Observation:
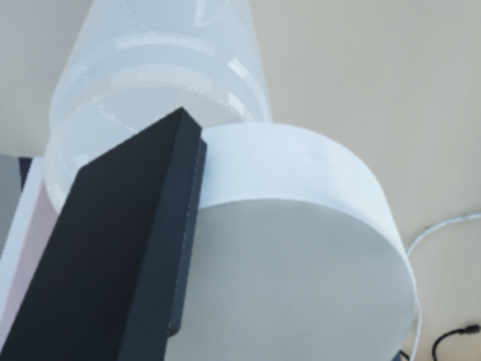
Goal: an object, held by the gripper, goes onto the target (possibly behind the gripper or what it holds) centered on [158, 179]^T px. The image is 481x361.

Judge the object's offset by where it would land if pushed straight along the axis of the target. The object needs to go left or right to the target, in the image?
Left

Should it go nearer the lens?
No

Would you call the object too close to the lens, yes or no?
Yes

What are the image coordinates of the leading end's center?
(249, 241)

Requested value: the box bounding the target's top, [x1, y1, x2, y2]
[43, 81, 269, 262]

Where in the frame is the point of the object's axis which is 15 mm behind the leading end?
(253, 286)

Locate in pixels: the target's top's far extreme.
(161, 262)

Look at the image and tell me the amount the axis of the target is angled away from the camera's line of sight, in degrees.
37

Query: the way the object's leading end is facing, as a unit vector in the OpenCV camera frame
[-0.08, -0.54, 0.84]

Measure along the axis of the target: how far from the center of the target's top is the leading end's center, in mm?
32.8 mm

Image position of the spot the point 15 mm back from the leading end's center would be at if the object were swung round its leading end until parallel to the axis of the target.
(252, 286)

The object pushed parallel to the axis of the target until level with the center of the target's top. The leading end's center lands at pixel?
(242, 163)
